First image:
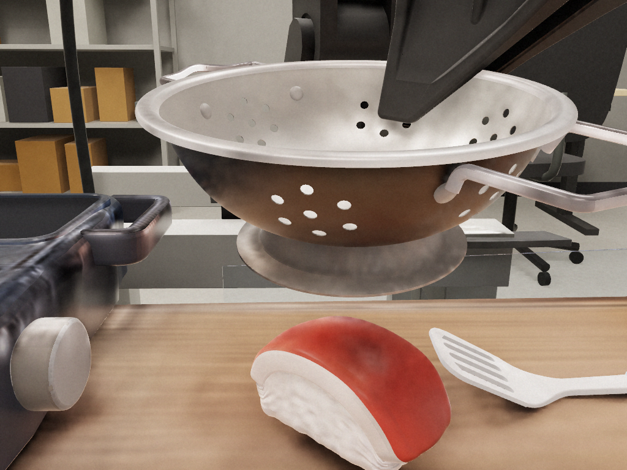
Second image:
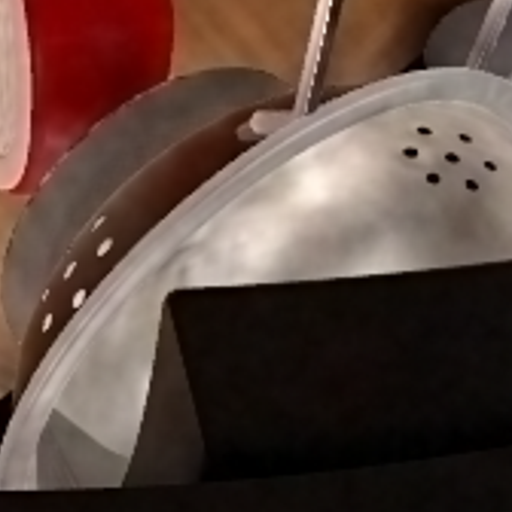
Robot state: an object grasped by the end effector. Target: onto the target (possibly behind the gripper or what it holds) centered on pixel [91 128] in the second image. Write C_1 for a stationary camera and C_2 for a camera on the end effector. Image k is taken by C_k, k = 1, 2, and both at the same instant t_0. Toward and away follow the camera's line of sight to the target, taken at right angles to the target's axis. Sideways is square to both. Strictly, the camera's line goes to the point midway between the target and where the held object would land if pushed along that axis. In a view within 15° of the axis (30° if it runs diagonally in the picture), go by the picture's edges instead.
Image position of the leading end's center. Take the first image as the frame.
(350, 237)

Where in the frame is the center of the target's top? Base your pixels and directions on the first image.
(347, 329)

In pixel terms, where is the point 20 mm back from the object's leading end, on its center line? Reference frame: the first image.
(351, 166)

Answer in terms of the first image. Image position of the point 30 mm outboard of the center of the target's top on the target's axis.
(349, 229)

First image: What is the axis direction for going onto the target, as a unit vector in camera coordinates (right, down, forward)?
[0.00, 0.96, 0.29]

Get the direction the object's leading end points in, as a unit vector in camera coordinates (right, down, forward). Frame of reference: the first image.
[0.01, 0.90, 0.44]

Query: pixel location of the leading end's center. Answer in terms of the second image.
(167, 227)

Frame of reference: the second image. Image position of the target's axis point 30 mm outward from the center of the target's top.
(159, 242)

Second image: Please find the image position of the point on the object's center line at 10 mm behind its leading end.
(202, 263)

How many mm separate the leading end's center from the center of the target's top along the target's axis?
28 mm

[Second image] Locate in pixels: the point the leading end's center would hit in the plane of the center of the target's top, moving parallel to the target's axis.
(102, 120)

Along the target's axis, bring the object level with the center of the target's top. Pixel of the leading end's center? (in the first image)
(347, 333)

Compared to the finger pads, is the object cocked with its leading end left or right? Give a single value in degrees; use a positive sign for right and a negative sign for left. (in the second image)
-26

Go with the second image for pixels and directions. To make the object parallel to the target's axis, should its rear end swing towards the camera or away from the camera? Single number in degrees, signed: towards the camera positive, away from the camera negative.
-1

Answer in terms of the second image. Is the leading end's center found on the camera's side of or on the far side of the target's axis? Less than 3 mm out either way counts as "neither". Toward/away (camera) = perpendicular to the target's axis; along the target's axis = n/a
neither
